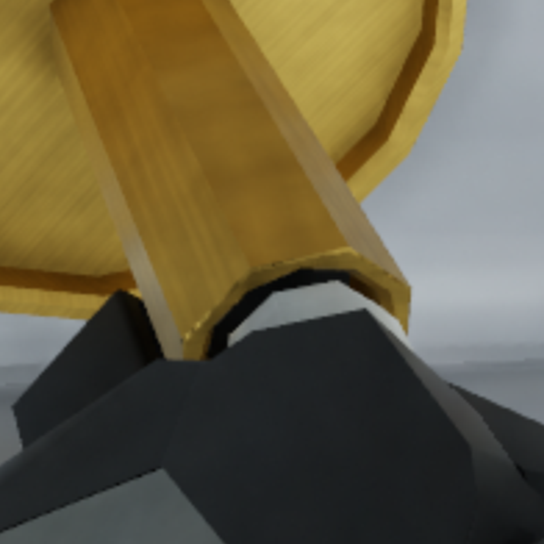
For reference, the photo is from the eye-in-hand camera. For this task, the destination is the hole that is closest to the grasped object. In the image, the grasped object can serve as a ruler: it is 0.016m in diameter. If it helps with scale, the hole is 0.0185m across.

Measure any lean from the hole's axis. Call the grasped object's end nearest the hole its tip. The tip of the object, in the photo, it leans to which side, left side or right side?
right

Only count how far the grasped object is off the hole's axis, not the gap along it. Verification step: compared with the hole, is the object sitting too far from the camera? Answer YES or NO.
NO
